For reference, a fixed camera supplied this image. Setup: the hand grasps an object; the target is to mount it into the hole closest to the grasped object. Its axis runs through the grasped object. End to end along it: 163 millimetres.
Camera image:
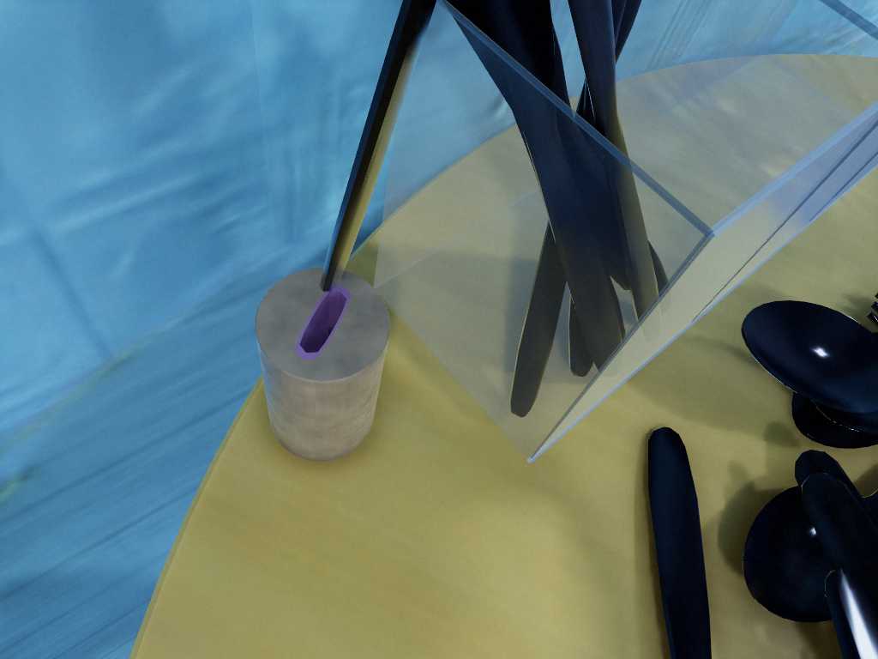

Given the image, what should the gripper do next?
Swing the object's top 8° left and 3° farther from the camera, pivoting on its leading end. Move the object 0.13 cm left and 0.49 cm closer to the camera. Then slide it straight in.
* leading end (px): x=331, y=281
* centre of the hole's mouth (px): x=323, y=321
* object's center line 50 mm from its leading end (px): x=388, y=104
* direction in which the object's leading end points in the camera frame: [-0.30, 0.43, 0.85]
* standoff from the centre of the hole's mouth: 0.77 cm
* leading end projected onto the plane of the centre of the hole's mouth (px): x=330, y=301
